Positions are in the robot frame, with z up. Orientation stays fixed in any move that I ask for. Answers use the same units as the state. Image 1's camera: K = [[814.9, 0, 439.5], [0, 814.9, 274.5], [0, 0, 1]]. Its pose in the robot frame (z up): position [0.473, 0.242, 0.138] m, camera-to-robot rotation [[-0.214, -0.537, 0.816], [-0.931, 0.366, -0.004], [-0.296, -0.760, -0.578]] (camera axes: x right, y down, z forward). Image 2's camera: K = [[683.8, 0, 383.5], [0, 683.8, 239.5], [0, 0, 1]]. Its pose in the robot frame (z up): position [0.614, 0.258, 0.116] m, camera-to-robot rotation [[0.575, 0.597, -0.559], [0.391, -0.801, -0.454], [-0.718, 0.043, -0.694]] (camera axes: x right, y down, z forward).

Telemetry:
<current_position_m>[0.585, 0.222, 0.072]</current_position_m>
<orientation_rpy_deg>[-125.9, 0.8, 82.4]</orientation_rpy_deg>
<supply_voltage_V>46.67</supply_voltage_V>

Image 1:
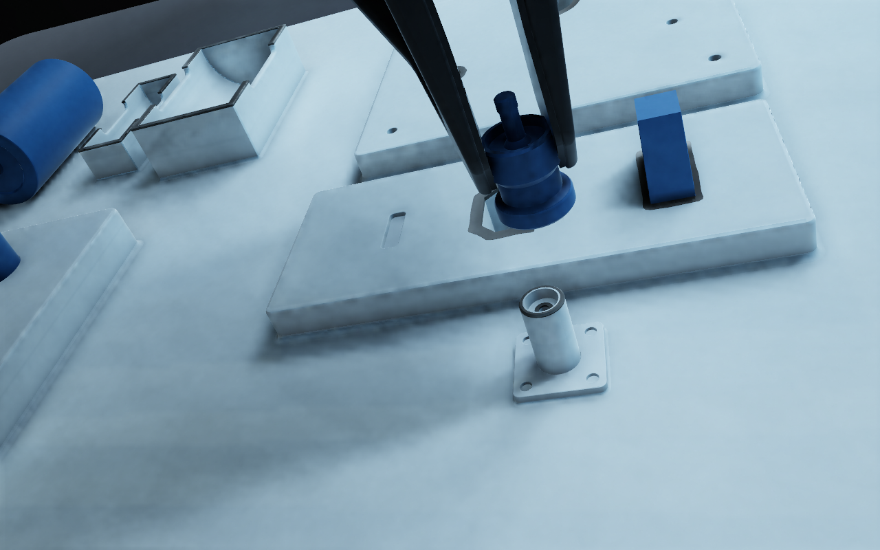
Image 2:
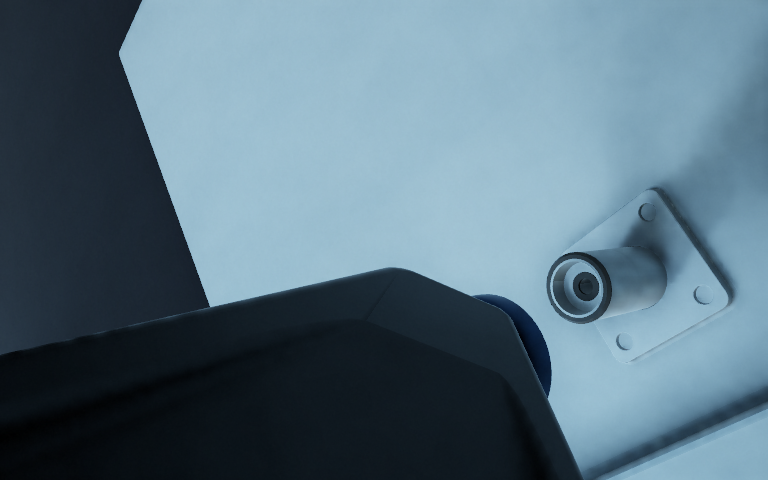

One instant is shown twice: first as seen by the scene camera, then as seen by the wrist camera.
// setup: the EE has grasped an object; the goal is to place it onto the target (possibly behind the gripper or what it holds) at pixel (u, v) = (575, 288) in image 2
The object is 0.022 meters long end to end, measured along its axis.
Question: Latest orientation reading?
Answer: [-125.9, 0.8, 82.4]

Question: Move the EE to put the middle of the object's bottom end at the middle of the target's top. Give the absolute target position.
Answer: [0.581, 0.226, 0.056]

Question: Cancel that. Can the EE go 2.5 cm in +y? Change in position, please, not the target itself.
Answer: [0.000, 0.025, 0.000]
